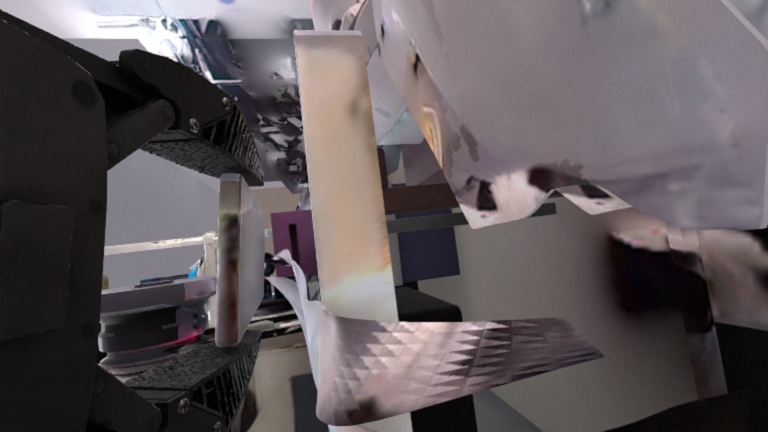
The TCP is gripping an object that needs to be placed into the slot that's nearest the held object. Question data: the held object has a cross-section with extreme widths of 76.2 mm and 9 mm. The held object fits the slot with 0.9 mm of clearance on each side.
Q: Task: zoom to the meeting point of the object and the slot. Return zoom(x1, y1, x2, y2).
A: zoom(130, 160, 370, 400)
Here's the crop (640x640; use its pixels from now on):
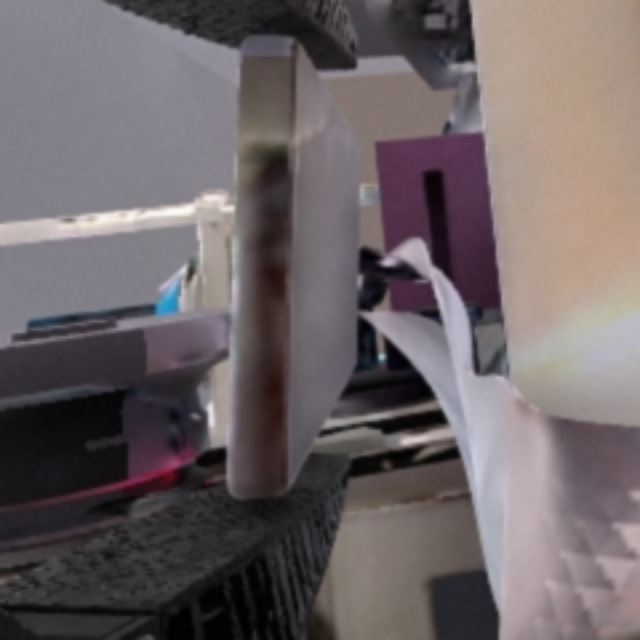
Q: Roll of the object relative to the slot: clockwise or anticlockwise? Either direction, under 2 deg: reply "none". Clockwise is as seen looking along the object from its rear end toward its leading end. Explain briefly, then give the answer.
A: Across its leading end, its midline runs from (343, 362) to (346, 147)
Matched to the slot, that would run from (354, 361) to (335, 148)
So it's rolled about 6° clockwise
So: clockwise
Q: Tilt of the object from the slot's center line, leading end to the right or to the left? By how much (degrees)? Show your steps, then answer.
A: Leading end at (344, 253)
50 mm back along its center line: (331, 255)
If it were straight, that would be at (316, 254)
The difference has a component of 14.1 px to the right
At about 3.7 px/mm, that's 14.1 / 3.7 = 3.8 mm
Its rear end leans asin(3.8 / 50) = 4° that way, so its leading end points to the left
So: 4 deg left
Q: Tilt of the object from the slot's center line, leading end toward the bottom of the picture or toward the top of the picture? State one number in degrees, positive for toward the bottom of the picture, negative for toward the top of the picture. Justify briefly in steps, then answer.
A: Leading end at (344, 253)
50 mm back along its center line: (331, 255)
If it were straight, that would be at (316, 254)
The difference has a component of 0.7 px toward the bottom of the picture
At about 3.54 px/mm, that's 0.7 / 3.54 = 0.2 mm
Its rear end leans asin(0.2 / 50) = 0° that way
So: 0
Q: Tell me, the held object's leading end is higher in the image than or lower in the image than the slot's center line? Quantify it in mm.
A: 6.7 mm lower
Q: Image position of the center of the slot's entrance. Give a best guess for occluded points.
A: (438, 240)
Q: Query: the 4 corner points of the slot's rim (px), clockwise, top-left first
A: (421, 170), (441, 168), (455, 310), (435, 313)
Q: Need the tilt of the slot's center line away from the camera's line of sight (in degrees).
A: 3
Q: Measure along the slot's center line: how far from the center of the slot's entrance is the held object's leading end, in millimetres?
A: Hard to tell from nearly end-on: probably 155 to 208 mm. A side view would settle it.
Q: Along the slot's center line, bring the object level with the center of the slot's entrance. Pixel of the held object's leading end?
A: (402, 252)
